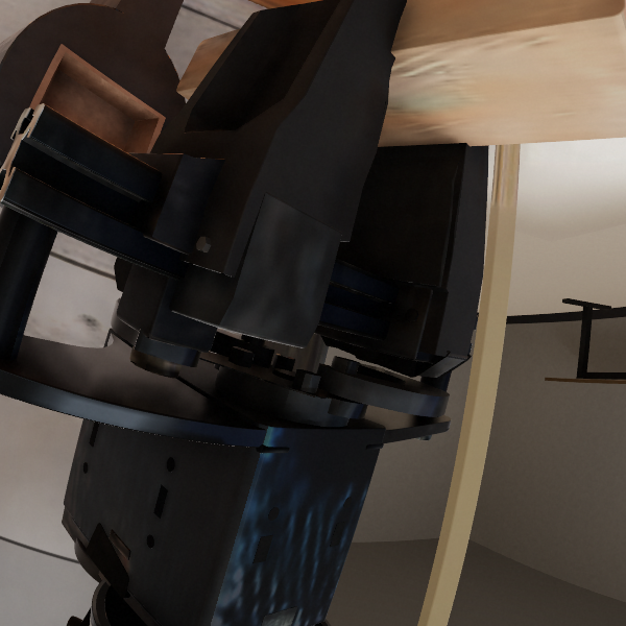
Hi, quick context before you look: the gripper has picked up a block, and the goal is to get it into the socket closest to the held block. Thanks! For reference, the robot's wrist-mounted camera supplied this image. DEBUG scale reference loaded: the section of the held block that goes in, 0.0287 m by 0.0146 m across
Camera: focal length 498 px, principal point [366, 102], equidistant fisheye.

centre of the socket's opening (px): [100, 119]
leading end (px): [230, 99]
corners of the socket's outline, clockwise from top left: [65, 51], [159, 118], [136, 181], [31, 120]
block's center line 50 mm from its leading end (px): [404, 72]
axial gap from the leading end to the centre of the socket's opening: 24.8 mm
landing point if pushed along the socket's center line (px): [169, 108]
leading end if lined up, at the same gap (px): [156, 110]

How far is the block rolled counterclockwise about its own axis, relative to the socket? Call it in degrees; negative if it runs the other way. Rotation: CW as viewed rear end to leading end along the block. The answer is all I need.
-2

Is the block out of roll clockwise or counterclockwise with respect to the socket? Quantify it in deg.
clockwise, 2 deg

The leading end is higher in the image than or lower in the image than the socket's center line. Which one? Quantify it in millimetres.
higher, 0.1 mm

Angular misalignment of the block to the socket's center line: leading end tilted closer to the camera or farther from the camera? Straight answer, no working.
farther

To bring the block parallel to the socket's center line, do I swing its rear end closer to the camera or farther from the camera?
farther

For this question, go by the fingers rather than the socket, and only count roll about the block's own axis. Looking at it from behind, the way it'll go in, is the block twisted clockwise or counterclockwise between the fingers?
clockwise

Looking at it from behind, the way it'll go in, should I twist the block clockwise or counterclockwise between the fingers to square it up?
counterclockwise

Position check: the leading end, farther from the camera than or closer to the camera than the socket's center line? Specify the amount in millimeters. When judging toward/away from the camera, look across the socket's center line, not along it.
farther, 22.5 mm

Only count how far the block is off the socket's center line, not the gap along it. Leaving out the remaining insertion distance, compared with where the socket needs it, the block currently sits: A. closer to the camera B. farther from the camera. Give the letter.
B
